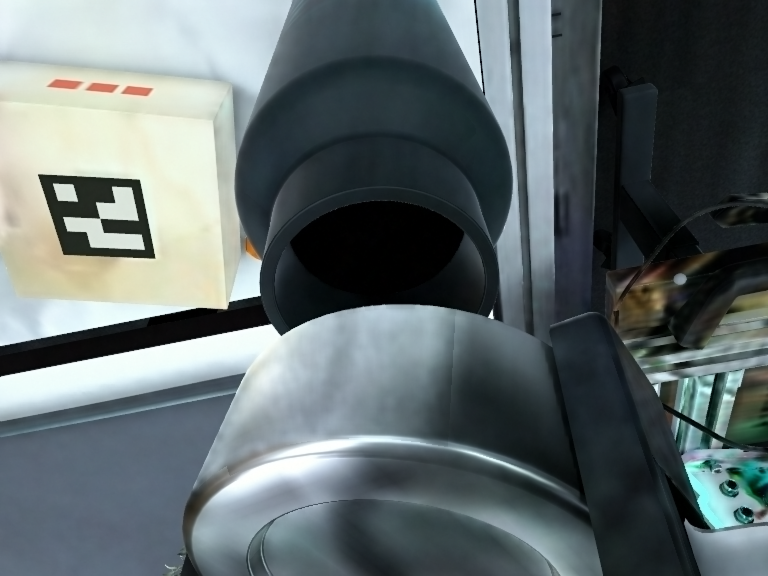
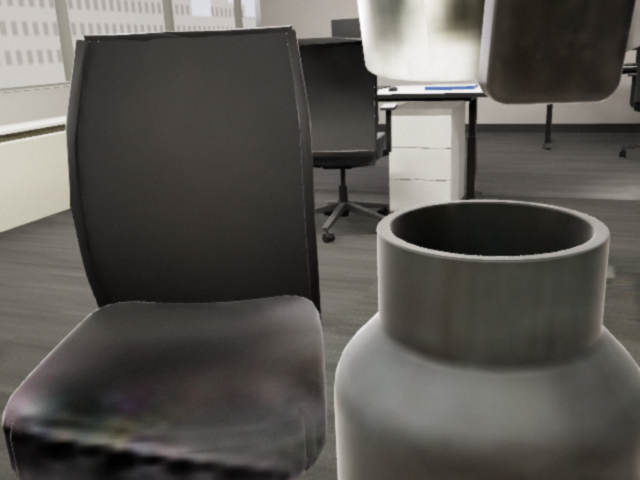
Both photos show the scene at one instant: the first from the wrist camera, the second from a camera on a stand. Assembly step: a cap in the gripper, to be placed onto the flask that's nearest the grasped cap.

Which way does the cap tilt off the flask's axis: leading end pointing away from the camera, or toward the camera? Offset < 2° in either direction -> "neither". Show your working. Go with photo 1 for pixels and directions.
If it were straight, the cap would be seen about 54° from end-on
It's seen about 53° from end-on
Its rear end leans 54 - 53 = 1° toward the camera, so its leading end points away from the camera
Answer: neither

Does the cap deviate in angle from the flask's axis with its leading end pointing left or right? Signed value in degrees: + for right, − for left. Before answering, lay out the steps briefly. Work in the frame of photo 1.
Leading end at (417, 446)
10 mm back along its center line: (411, 504)
If it were straight, that would be at (424, 506)
The difference has a component of 12.8 px left
At about 7.17 px/mm, that's 12.8 / 7.17 = 1.8 mm
Its rear end leans asin(1.8 / 10) = 10° that way, so its leading end points right
Answer: 10
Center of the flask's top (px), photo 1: (380, 293)
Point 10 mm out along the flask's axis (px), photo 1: (382, 326)
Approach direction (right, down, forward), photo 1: [-0.04, -0.62, 0.78]
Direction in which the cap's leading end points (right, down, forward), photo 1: [0.14, -0.60, 0.79]
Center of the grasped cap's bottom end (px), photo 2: (501, 47)
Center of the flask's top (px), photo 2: (488, 224)
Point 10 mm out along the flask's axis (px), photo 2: (489, 179)
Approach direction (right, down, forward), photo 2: [0.04, 0.96, 0.28]
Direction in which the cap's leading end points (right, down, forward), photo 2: [0.16, 0.90, 0.41]
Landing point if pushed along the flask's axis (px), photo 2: (495, 220)
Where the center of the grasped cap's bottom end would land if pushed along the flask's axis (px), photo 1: (401, 293)
